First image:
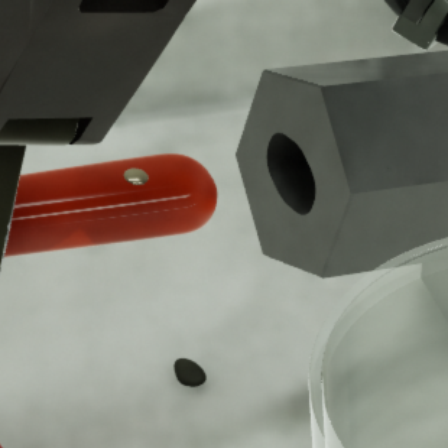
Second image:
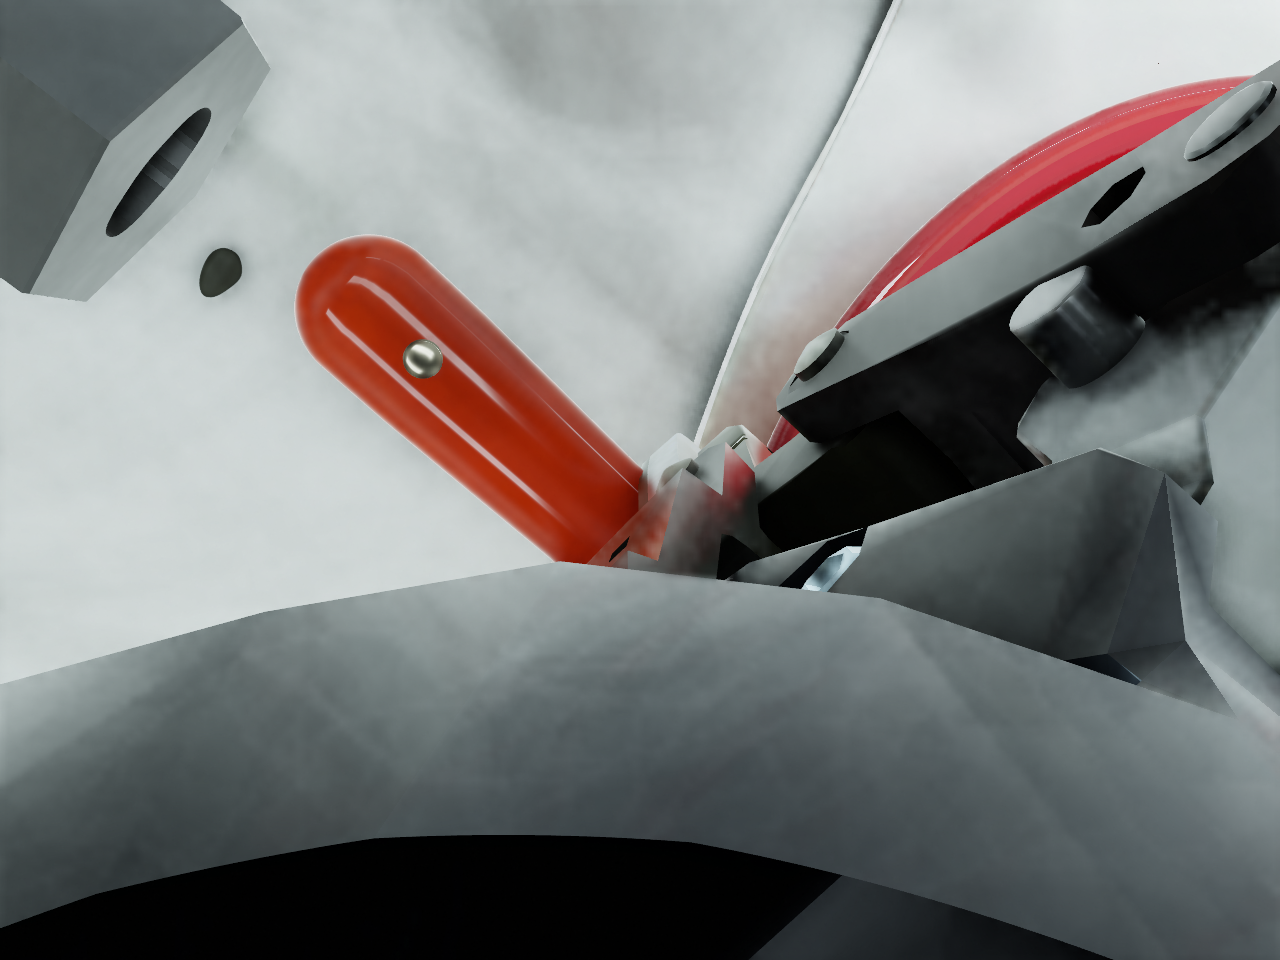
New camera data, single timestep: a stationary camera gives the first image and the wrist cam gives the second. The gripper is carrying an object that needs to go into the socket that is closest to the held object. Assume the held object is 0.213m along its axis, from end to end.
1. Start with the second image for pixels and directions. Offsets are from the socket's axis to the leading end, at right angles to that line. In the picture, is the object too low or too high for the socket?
It's too high in the picture.
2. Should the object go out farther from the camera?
Yes
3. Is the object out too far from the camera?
No
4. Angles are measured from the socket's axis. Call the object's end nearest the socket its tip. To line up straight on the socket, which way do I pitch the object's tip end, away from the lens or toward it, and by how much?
Away from the lens, 6°
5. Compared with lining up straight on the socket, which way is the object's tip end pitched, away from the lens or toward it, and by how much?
Toward the lens, 6°
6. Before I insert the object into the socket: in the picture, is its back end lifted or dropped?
Dropped
